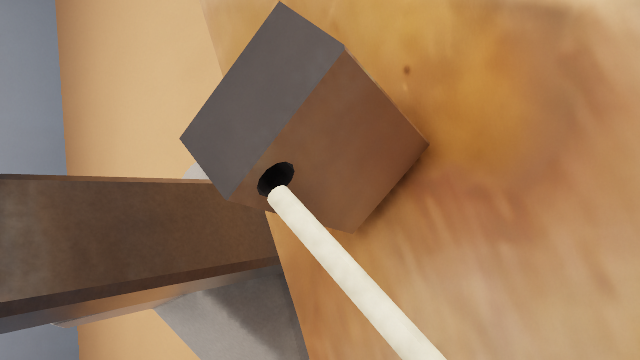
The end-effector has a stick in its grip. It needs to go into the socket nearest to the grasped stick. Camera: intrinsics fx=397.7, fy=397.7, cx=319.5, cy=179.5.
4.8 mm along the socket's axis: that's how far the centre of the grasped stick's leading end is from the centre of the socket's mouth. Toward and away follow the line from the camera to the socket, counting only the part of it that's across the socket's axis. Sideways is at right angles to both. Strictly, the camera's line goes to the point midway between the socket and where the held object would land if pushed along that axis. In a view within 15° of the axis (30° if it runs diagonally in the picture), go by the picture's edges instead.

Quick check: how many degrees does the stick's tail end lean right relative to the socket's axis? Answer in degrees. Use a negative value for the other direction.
+1
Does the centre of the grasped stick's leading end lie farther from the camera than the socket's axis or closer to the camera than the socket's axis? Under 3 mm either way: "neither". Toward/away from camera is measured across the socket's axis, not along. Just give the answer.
neither
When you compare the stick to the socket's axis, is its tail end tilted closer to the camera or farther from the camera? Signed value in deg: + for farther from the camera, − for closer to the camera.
-1
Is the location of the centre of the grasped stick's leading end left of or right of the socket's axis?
Left
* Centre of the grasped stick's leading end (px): (277, 194)
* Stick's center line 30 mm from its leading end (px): (381, 311)
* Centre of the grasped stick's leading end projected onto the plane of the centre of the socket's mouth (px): (264, 180)
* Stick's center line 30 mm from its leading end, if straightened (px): (380, 313)
